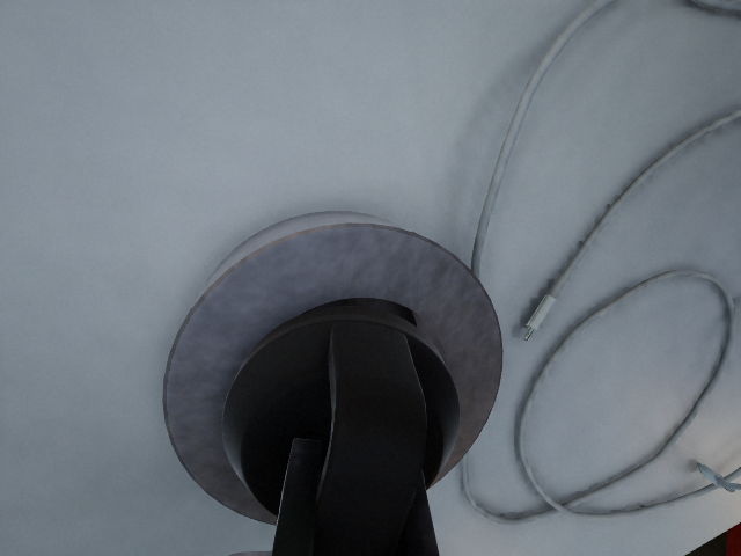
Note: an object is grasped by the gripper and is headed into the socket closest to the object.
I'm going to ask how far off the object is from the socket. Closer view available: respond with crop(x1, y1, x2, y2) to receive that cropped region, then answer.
crop(170, 176, 550, 556)
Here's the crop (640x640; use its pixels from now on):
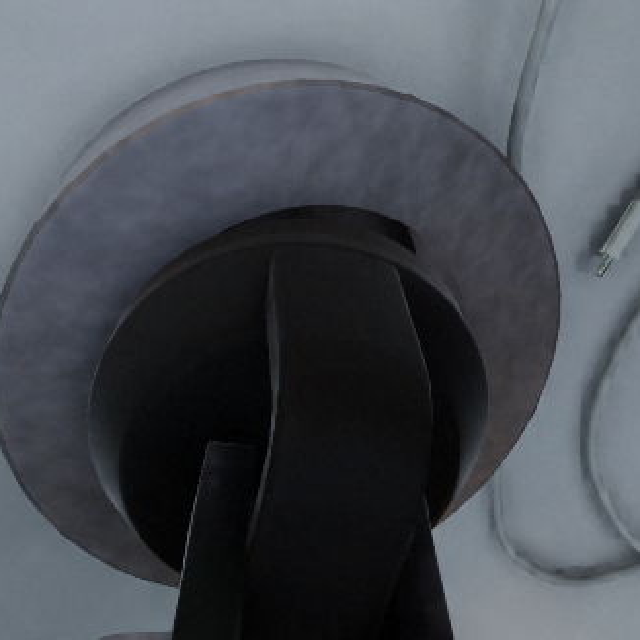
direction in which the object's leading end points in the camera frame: [-0.09, -0.29, 0.95]
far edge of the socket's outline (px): x=348, y=494
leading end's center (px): x=292, y=386
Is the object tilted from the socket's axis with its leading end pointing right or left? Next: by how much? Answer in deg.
right, 9 degrees
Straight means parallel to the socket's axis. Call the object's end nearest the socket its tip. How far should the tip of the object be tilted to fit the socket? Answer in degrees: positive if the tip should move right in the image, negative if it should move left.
-9°
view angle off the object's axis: 36 degrees
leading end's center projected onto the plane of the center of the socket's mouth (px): x=286, y=366
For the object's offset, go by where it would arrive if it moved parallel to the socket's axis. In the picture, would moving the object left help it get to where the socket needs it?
No
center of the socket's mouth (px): x=307, y=367
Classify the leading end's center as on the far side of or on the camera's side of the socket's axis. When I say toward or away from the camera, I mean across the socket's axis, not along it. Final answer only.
camera's side
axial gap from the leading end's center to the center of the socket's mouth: 7 mm
